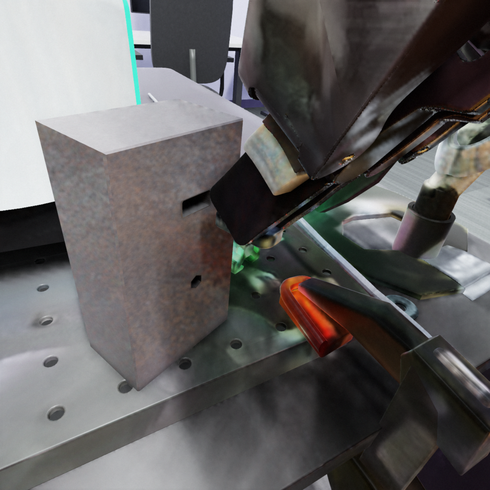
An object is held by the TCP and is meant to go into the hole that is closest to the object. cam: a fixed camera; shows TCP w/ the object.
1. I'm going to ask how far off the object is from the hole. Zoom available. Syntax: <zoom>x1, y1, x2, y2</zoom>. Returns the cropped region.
<zoom>130, 130, 300, 300</zoom>
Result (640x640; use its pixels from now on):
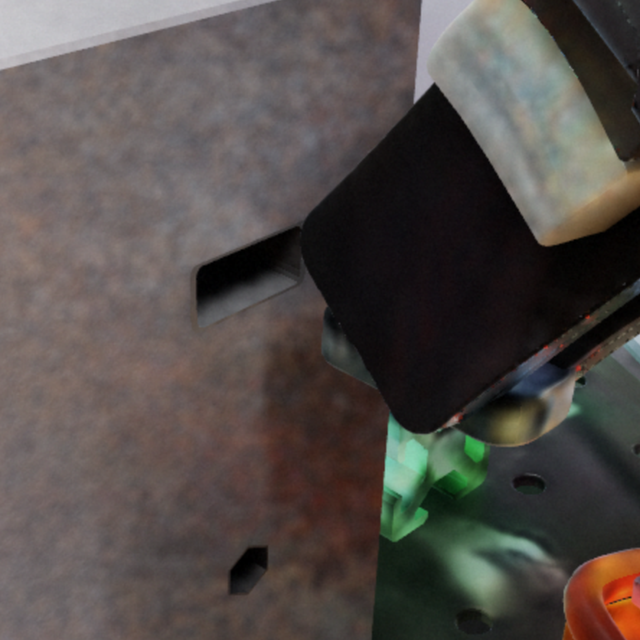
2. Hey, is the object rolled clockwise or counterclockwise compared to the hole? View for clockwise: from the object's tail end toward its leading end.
clockwise
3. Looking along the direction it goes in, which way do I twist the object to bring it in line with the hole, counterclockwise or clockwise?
Twist it 3° counterclockwise.
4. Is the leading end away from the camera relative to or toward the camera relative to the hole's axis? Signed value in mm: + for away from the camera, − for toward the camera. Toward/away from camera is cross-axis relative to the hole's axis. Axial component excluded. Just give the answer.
8.9
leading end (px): [348, 312]
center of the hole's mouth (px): [250, 275]
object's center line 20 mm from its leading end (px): [514, 393]
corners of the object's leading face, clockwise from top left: [311, 305], [385, 274], [381, 319], [309, 352]
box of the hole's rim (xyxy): [196, 223, 301, 330]
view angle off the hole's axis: 51°
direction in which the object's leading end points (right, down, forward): [-0.77, -0.40, 0.49]
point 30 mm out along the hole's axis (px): [512, 403]
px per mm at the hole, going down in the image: 10.8
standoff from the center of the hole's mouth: 5.5 mm
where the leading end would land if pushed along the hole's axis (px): [306, 292]
